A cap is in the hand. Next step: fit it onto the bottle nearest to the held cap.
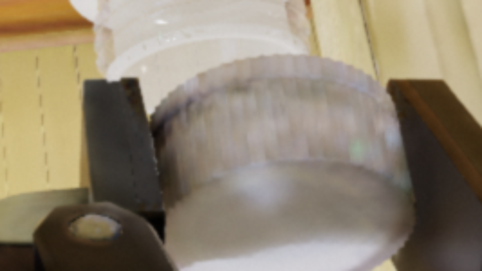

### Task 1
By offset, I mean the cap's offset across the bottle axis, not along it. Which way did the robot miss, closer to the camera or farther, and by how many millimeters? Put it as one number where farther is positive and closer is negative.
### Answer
+2.2 mm
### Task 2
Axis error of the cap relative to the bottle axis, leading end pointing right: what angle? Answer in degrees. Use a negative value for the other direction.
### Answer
1
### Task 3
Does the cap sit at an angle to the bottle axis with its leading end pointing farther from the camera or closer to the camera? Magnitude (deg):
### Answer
Farther, 15°
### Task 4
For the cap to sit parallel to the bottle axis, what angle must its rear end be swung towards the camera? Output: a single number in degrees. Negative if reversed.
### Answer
-15
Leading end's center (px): (268, 129)
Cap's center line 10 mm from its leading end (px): (280, 199)
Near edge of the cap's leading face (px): (258, 52)
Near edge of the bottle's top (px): (198, 36)
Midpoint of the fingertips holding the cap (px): (257, 149)
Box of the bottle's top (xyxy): [106, 34, 308, 116]
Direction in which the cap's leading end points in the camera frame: [-0.01, -0.73, 0.69]
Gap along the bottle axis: 7.0 mm
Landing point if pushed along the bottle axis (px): (259, 76)
